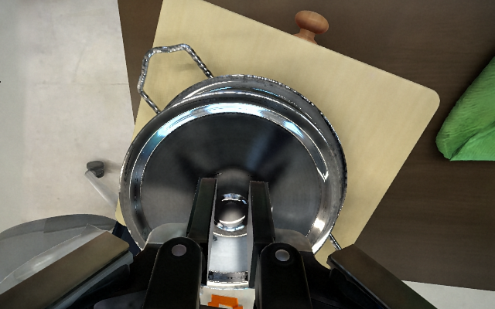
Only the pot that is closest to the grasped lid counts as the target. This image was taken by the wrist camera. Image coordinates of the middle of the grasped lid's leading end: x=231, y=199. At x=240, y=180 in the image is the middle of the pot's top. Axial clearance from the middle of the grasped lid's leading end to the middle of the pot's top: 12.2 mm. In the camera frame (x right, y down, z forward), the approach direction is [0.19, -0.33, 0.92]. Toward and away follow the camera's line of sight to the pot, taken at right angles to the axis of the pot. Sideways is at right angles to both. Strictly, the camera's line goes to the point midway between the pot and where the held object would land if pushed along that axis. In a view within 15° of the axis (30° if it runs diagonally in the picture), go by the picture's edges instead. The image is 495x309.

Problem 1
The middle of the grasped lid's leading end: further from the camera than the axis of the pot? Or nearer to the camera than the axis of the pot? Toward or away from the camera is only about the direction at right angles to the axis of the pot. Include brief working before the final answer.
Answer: Leading end at x=231, y=199, pot at x=240, y=180
Gap along the axis ≈ 12.2 mm
Pushed straight on, it lands at x=237, y=188
Its miss has a component of 8.4 px further from the camera
Scale that way ≈ 1.83 px/mm
Offset = 8.4 / 1.83 = 4.6 mm
Answer: Further
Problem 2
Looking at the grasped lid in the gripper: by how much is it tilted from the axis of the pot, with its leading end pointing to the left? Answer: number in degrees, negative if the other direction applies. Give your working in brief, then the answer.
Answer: Leading end at x=231, y=199
10 mm back along its center line: x=231, y=211
If it were straight, that would be at x=225, y=211
The difference has a component of 4.9 px to the right
At about 2.38 px/mm, that's 4.9 / 2.38 = 2.1 mm
Its back end leans asin(2.1 / 10) = 12° that way, so its leading end points to the left
Answer: 12
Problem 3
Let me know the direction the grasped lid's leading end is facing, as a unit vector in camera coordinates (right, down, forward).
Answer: [-0.03, -0.34, 0.94]
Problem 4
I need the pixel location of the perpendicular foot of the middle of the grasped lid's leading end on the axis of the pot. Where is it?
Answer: x=234, y=191
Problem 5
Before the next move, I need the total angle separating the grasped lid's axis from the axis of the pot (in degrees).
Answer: 13 degrees
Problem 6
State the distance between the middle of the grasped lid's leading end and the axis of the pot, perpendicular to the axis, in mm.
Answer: 4.7 mm
